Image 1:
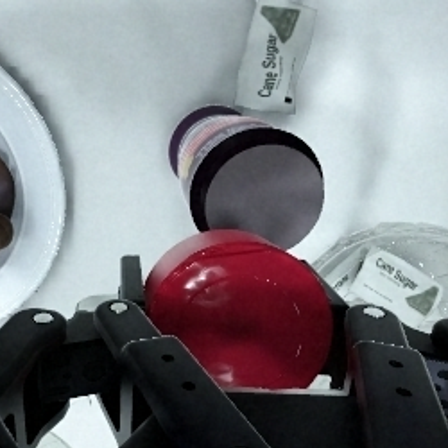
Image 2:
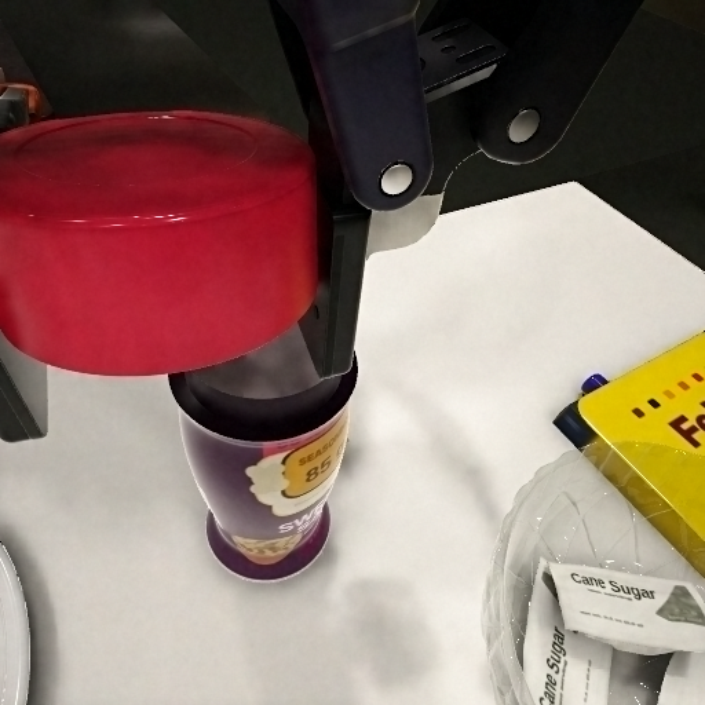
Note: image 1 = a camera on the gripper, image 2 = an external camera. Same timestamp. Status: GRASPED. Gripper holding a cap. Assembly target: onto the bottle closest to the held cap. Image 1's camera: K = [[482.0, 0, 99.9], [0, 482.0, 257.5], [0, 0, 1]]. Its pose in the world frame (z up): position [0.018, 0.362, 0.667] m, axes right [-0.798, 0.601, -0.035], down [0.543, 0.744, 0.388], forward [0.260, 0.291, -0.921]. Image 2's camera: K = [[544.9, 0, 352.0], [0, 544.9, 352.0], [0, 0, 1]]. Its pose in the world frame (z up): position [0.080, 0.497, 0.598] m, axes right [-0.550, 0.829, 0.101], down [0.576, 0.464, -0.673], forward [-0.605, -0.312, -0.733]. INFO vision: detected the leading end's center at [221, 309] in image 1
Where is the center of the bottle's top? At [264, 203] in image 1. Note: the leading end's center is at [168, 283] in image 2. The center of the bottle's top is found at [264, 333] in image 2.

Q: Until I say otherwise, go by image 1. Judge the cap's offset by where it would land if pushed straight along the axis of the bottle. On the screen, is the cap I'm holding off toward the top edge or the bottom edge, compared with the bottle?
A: bottom

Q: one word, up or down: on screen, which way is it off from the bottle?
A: down

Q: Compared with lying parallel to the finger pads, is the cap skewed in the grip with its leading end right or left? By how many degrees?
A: 0°

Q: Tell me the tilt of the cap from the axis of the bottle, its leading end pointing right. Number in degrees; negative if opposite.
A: 0

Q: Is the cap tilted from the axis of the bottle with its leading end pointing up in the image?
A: no

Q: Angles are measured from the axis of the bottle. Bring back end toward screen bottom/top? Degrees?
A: Toward screen bottom, 11°

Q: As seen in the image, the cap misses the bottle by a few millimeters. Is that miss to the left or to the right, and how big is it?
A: To the left, 21 mm

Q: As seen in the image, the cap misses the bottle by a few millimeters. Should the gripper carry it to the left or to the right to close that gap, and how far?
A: To the right, 21 mm
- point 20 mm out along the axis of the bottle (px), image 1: [281, 221]
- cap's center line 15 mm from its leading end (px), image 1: [232, 326]
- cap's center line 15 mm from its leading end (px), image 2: [151, 195]
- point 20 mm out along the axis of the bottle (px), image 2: [262, 271]
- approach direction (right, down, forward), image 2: [-0.10, 0.67, 0.73]
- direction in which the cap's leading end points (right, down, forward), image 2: [-0.04, 0.80, 0.60]
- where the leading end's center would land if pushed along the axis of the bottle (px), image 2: [194, 419]
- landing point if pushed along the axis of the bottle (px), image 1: [200, 259]

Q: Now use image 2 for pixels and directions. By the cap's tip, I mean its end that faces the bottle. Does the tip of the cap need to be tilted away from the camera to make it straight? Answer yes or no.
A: yes
